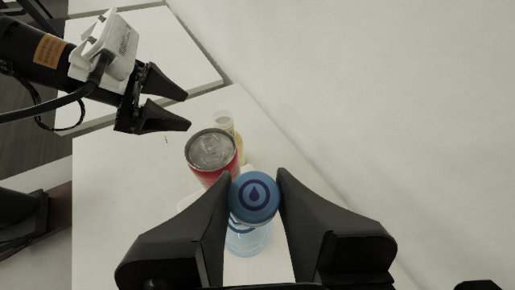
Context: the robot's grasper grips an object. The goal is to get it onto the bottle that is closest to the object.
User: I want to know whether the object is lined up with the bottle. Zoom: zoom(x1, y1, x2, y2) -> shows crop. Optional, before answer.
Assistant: zoom(200, 160, 300, 260)
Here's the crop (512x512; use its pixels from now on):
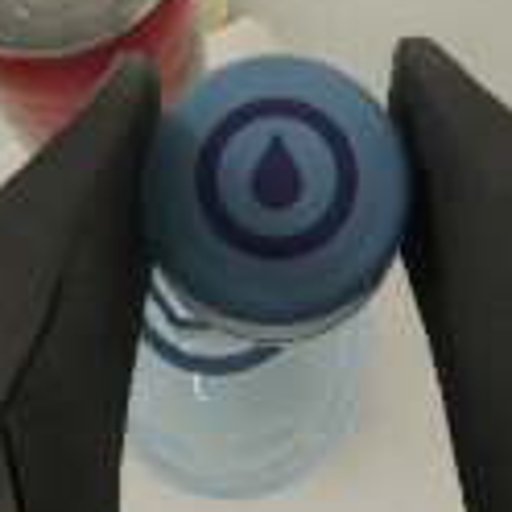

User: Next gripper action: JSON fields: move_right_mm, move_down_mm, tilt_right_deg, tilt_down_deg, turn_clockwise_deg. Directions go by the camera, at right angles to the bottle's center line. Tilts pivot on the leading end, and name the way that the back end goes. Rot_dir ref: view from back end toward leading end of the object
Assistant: {"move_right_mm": -9.0, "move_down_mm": -2.1, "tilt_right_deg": 0, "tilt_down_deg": -1, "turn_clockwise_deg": 0}

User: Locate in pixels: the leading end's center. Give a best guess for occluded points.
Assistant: x=275, y=206

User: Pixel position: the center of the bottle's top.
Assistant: x=216, y=247

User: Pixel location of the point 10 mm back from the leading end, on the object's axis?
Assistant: x=276, y=183

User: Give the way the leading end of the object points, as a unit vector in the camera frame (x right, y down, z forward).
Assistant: [-0.03, 0.55, 0.83]

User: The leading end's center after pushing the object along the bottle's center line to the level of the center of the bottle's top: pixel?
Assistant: x=273, y=262

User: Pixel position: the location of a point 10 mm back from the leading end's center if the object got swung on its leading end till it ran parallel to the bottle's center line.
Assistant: x=276, y=182
